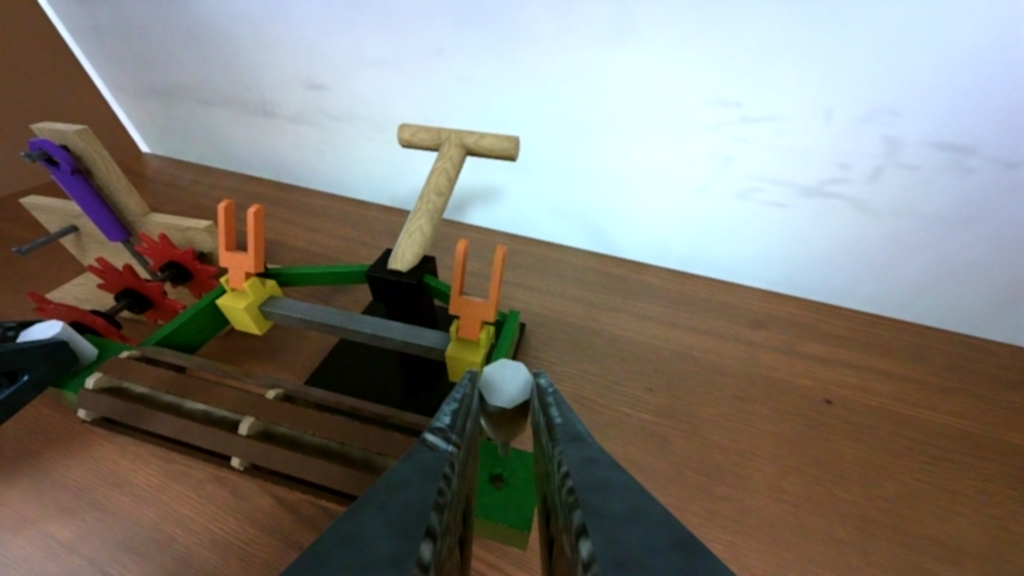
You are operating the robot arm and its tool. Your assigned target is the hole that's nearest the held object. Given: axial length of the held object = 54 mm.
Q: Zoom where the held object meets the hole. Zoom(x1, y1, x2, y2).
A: zoom(460, 390, 570, 500)
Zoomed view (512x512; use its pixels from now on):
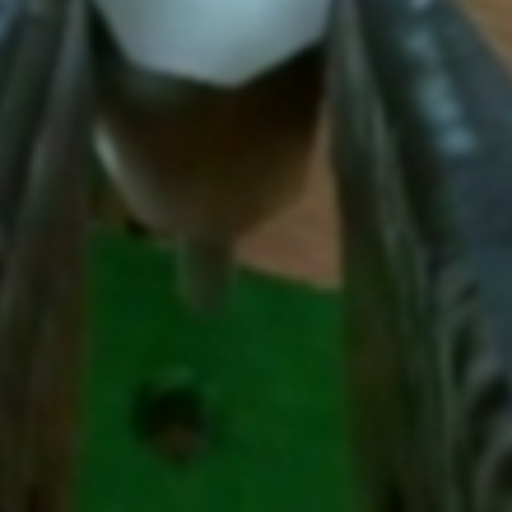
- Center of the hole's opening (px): (178, 418)
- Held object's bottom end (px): (206, 306)
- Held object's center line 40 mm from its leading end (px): (211, 76)
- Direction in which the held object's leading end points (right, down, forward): [-0.02, 0.71, 0.70]
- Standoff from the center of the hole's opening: 13 mm
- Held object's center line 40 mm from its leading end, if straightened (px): (215, 43)
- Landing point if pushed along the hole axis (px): (204, 371)
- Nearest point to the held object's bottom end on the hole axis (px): (178, 356)
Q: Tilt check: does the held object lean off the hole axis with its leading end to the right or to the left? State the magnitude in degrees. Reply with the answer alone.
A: 0 degrees
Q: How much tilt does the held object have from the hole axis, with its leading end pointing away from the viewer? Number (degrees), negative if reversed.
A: 3
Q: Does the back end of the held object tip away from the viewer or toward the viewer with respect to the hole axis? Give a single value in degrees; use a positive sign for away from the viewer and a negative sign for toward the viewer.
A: -3
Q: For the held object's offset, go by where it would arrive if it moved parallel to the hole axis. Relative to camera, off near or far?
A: Far
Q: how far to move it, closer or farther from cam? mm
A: closer, 4 mm
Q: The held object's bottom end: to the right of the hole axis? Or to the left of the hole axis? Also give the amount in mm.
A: Right, 2 mm
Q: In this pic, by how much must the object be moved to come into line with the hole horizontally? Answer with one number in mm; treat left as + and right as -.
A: +2 mm
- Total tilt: 3 degrees
